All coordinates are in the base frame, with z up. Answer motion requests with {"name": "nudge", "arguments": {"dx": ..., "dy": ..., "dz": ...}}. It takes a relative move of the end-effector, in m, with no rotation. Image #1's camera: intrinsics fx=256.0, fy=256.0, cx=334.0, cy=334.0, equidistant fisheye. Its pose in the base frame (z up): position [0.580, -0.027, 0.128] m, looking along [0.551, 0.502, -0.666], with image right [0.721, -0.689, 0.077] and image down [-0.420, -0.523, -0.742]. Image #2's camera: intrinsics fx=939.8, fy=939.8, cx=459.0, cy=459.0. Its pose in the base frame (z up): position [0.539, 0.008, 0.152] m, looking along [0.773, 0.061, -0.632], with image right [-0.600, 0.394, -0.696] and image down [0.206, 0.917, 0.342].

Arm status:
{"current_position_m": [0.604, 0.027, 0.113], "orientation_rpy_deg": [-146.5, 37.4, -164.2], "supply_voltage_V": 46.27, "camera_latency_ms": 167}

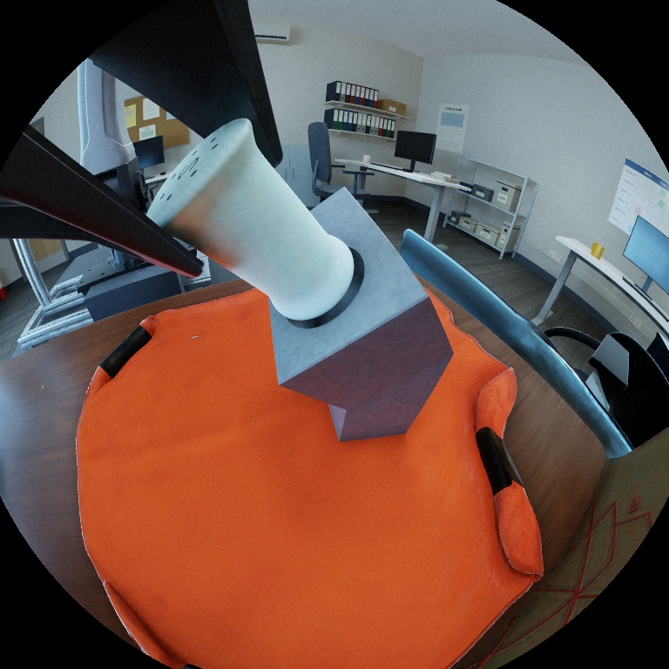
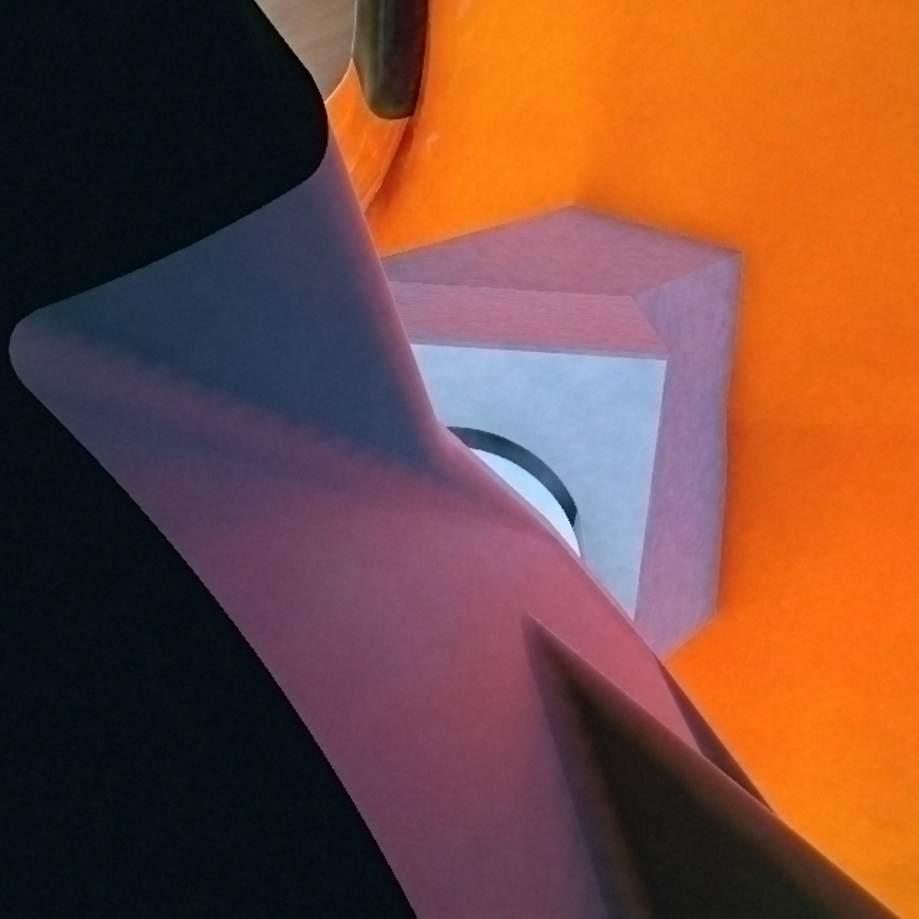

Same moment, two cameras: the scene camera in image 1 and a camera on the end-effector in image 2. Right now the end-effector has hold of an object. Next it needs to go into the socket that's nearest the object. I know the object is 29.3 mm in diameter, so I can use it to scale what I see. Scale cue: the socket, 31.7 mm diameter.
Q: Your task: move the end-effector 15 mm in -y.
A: {"name": "nudge", "arguments": {"dx": 0.000, "dy": -0.015, "dz": 0.000}}
